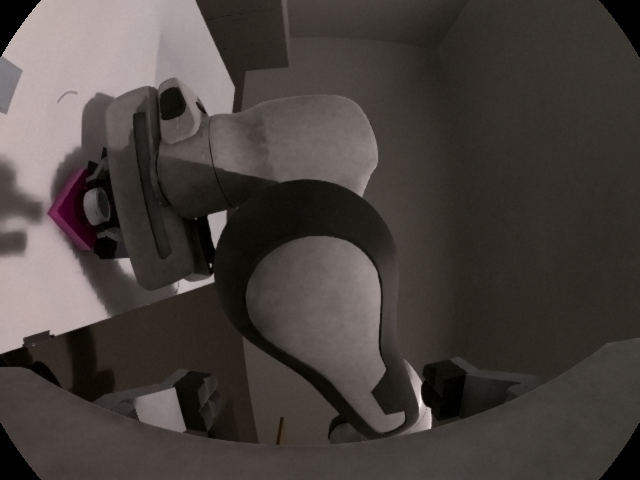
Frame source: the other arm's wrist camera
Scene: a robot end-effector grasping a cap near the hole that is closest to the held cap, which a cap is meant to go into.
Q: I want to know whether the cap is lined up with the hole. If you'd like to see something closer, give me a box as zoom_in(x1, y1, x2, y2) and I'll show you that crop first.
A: zoom_in(40, 170, 140, 270)
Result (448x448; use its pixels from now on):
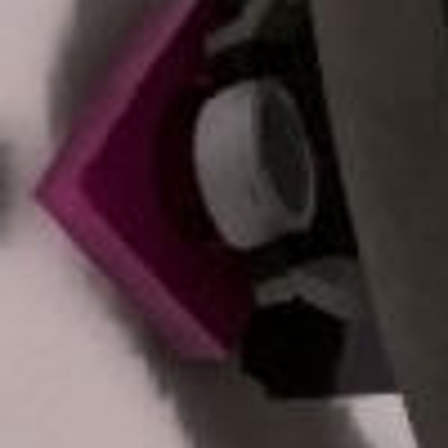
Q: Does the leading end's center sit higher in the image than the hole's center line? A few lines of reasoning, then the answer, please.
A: Leading end at (224, 175), hole at (210, 161)
Gap along the axis ≈ 7.6 mm
Pushed straight in, it lands at (207, 178)
Its miss has a component of 15.7 px down in the image
Scale that way ≈ 4.01 px/mm
Offset = 15.7 / 4.01 = 3.9 mm
Answer: no
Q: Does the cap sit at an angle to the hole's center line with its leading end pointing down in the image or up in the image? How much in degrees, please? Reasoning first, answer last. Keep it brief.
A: Leading end at (224, 175)
10 mm back along its center line: (256, 163)
If it were straight, that would be at (247, 171)
The difference has a component of 6.6 px up in the image
At about 4.12 px/mm, that's 6.6 / 4.12 = 1.6 mm
Its rear end leans asin(1.6 / 10) = 9° that way, so its leading end points down in the image
Answer: down, 9°
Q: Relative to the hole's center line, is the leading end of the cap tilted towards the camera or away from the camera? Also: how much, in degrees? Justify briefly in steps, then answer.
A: If it were straight, the cap would be seen about 41° from end-on
It's seen about 66° from end-on
Its rear end leans 66 - 41 = 25° away from the camera, so its leading end points towards the camera
Answer: towards, 25°
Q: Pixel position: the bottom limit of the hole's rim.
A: (219, 246)
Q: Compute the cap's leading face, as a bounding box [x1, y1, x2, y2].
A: [191, 102, 255, 249]
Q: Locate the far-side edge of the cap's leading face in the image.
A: (251, 176)
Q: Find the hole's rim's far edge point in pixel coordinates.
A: (265, 153)
